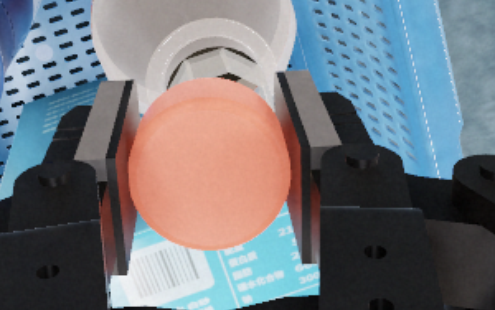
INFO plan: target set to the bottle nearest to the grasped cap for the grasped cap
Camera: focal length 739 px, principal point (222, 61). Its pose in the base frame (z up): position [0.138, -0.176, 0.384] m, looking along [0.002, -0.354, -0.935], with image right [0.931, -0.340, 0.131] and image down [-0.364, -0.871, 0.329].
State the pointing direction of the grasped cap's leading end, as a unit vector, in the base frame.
[0.08, -0.13, -0.99]

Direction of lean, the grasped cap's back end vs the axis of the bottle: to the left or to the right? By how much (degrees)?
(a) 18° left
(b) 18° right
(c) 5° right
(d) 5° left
d

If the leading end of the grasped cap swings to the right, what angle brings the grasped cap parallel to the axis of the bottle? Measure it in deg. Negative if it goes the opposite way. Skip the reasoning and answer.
-5

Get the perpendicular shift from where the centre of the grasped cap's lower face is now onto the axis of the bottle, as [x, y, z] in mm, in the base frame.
[4.4, -2.2, 0.0]

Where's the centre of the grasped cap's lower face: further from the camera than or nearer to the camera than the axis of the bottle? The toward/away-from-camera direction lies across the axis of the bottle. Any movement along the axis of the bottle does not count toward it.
nearer

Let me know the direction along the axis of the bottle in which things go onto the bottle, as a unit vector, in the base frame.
[0.00, 0.00, -1.00]

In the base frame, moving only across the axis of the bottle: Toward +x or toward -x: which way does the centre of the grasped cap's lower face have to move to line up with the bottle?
+x

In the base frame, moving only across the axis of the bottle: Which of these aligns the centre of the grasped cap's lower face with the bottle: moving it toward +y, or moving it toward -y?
-y

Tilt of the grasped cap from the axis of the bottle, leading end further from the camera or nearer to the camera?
further

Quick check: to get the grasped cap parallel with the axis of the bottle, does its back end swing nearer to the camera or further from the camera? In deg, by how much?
7° further
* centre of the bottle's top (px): (224, 118)
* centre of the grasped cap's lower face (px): (209, 146)
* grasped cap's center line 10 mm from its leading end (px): (209, 165)
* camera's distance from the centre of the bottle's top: 16.2 cm
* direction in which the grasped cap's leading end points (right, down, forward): [-0.01, -0.24, 0.97]
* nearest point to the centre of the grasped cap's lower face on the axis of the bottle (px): (234, 147)
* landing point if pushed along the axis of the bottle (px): (202, 117)
